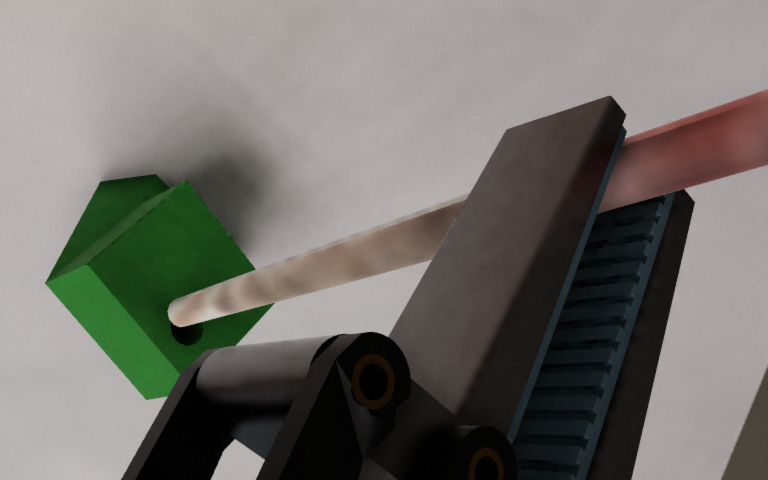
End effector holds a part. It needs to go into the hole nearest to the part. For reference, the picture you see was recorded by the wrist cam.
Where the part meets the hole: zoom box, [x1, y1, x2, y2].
[120, 250, 270, 400]
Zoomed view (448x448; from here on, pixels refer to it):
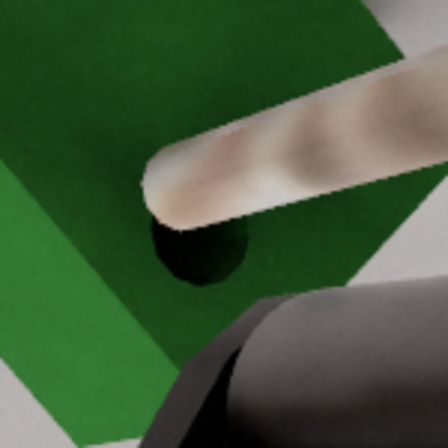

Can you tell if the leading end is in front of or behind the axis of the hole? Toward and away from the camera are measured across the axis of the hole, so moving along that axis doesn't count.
In front

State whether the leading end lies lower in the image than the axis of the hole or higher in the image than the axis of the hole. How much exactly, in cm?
Higher, 0.5 cm

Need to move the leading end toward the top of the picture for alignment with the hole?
No
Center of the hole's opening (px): (200, 231)
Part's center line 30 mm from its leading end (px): (349, 134)
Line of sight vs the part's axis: 31°
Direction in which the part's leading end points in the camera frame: [-0.67, 0.22, 0.71]
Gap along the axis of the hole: 0.6 cm
